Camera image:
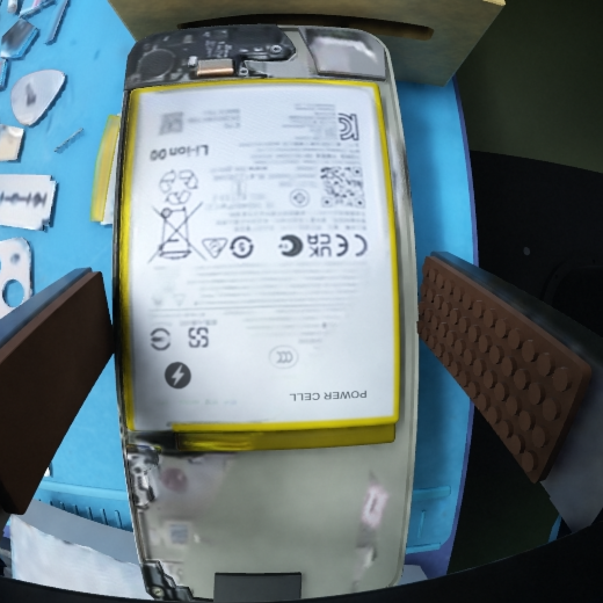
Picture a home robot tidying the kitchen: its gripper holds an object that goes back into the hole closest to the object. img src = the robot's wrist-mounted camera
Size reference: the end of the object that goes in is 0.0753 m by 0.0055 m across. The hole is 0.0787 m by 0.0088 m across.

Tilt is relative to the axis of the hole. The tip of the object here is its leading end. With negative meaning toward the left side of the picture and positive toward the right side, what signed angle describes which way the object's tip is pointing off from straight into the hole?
-2°

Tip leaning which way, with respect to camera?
Away from the camera.

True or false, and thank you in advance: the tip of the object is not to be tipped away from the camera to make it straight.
True

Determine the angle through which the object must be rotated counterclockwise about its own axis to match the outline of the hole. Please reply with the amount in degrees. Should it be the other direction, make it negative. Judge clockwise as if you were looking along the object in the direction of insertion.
+5

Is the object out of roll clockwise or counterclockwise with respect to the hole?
clockwise

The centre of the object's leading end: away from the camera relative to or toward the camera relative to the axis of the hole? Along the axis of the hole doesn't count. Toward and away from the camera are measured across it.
toward

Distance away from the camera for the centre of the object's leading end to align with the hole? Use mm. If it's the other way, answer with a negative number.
+2.7

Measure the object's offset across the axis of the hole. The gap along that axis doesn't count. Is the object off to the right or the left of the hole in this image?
The left

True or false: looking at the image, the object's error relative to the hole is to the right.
False
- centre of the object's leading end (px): (258, 27)
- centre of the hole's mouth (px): (306, 22)
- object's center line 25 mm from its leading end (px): (259, 93)
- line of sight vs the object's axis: 47°
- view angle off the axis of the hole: 51°
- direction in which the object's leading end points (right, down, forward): [-0.02, -1.00, -0.04]
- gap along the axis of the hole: 4.7 mm
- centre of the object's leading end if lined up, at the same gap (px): (306, 33)
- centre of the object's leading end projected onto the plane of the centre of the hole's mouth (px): (259, 16)
